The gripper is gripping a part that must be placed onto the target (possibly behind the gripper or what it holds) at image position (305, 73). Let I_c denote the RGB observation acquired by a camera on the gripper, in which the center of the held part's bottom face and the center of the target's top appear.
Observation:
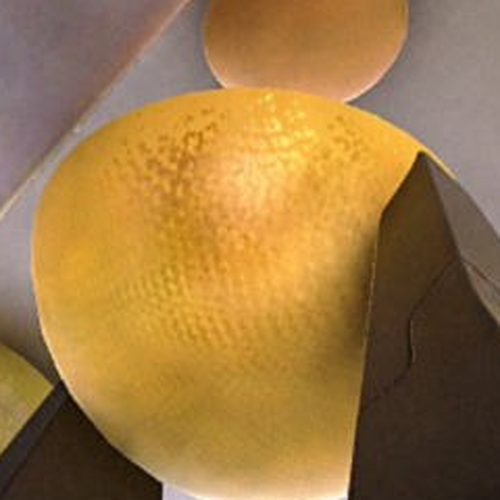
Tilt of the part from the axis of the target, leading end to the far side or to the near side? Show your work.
Leading end at [251, 261]
30 mm back along its center line: [261, 469]
If it were straight, that would be at [246, 460]
The difference has a component of 10.1 px to the far side
At about 5.66 px/mm, that's 10.1 / 5.66 = 1.8 mm
Its back end leans asin(1.8 / 30) = 3° that way, so its leading end points to the near side
So: Near side
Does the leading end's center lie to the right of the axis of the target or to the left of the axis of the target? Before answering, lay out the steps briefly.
Leading end at [251, 261], target at [305, 73]
Gap along the axis ≈ 34.7 mm
Pushed straight on, it lands at [256, 92]
Its miss has a component of 49.8 px left
Scale that way ≈ 6.65 px/mm
Offset = 49.8 / 6.65 = 7.5 mm
So: Left
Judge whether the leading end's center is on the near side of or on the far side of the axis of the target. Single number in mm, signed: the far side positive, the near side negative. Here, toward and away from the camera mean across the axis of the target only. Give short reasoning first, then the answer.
Leading end at [251, 261], target at [305, 73]
Gap along the axis ≈ 34.7 mm
Pushed straight on, it lands at [256, 92]
Its miss has a component of 19.1 px to the far side
Scale that way ≈ 5.23 px/mm
Offset = 19.1 / 5.23 = 3.7 mm
So: +3.7
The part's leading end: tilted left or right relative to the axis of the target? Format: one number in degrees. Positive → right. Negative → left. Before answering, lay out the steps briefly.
Leading end at [251, 261]
30 mm back along its center line: [261, 469]
If it were straight, that would be at [246, 460]
The difference has a component of 14.8 px right
At about 9.0 px/mm, that's 14.8 / 9.0 = 1.6 mm
Its back end leans asin(1.6 / 30) = 3° that way, so its leading end points left
So: -3
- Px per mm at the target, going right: 6.7
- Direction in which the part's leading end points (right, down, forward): [-0.03, -0.60, 0.80]
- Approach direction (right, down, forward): [0.02, -0.55, 0.84]
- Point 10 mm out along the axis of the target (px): [306, 116]
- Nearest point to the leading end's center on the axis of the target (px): [309, 241]
